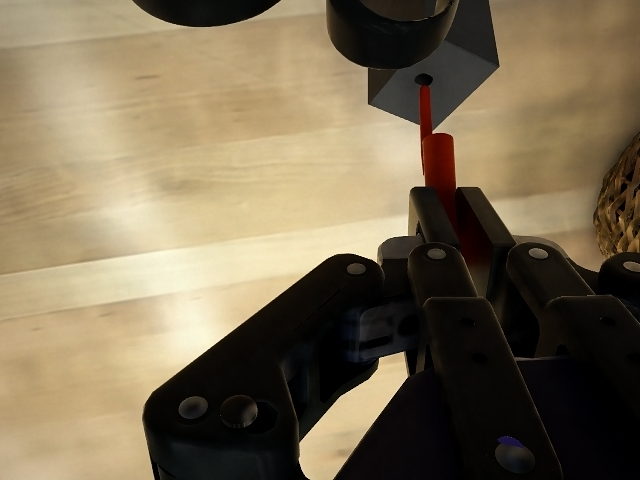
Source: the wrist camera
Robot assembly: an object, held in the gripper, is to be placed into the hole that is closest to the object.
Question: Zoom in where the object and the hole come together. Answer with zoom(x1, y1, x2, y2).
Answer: zoom(350, 50, 470, 170)
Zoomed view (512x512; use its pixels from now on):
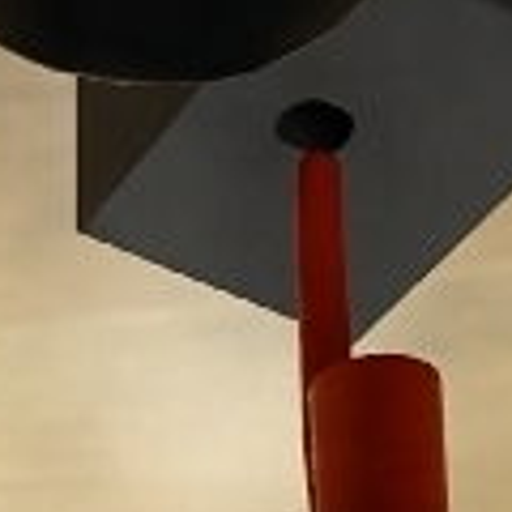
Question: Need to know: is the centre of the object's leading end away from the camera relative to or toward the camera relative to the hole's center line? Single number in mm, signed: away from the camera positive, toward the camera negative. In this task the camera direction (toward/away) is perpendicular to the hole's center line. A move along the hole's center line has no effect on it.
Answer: +0.1
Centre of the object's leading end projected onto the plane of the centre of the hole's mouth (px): (316, 128)
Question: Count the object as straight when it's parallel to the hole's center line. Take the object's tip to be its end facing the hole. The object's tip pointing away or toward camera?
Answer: toward
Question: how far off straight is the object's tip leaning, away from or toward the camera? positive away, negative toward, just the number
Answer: -11°
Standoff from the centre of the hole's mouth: 2.9 mm
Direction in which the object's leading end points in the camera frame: [0.02, -0.95, 0.33]
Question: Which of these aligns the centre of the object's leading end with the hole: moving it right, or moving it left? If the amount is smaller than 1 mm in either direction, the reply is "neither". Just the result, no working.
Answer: neither
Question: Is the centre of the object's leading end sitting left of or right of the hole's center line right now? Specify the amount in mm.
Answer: Right, 0.1 mm
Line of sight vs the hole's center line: 44°
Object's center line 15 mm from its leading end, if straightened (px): (328, 299)
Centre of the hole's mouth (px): (315, 127)
